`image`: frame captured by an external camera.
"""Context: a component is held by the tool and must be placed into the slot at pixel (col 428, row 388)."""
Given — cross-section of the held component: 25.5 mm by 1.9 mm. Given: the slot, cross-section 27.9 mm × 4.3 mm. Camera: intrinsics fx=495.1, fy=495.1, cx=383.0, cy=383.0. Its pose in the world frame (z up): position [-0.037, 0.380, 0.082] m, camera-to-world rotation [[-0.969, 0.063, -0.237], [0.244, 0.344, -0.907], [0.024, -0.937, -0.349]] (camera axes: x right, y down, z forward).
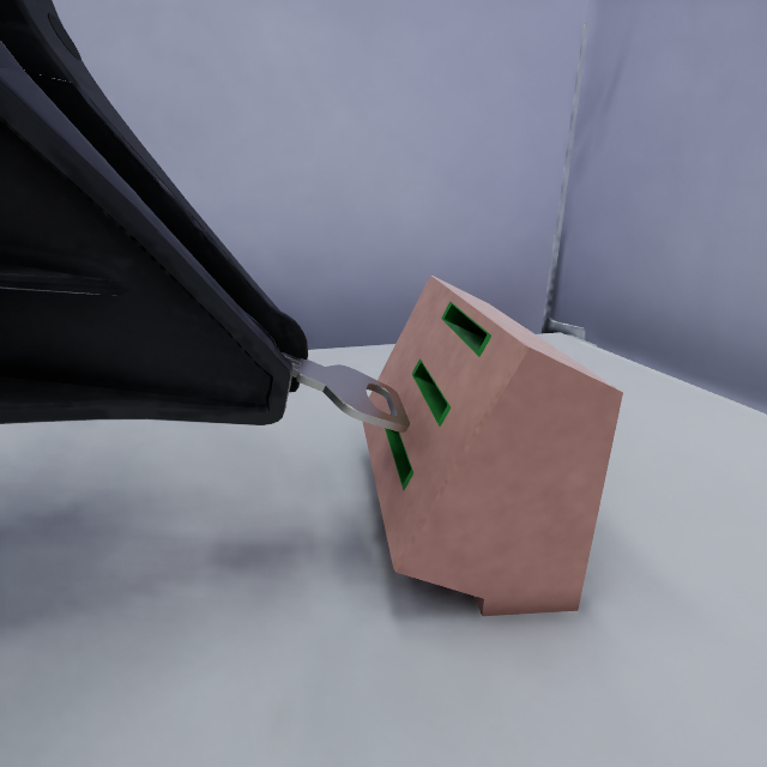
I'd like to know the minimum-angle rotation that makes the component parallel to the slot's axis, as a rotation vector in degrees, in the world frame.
[0, 0, 0]

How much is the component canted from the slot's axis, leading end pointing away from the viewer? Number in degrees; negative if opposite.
0

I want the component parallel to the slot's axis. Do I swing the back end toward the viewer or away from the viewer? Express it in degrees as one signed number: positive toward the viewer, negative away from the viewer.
0

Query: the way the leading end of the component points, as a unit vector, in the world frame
[-0.90, 0.09, -0.42]

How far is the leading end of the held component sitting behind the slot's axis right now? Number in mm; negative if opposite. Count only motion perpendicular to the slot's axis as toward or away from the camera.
-3.1

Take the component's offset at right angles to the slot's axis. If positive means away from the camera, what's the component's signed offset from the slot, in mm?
-3.1 mm

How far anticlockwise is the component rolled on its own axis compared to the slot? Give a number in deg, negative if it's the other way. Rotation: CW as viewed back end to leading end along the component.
-1

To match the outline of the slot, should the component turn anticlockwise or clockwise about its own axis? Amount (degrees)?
1° anticlockwise

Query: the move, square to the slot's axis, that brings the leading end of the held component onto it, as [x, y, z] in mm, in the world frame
[-3.0, -4.6, 5.4]
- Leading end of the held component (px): [402, 410]
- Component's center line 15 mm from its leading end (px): [342, 386]
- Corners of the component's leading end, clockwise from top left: [397, 389], [412, 428], [408, 435], [393, 396]
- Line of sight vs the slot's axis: 69°
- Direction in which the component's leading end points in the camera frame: [0.89, 0.37, 0.28]
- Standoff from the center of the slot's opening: 5.0 mm
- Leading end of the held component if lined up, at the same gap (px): [410, 380]
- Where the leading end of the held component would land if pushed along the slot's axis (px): [421, 418]
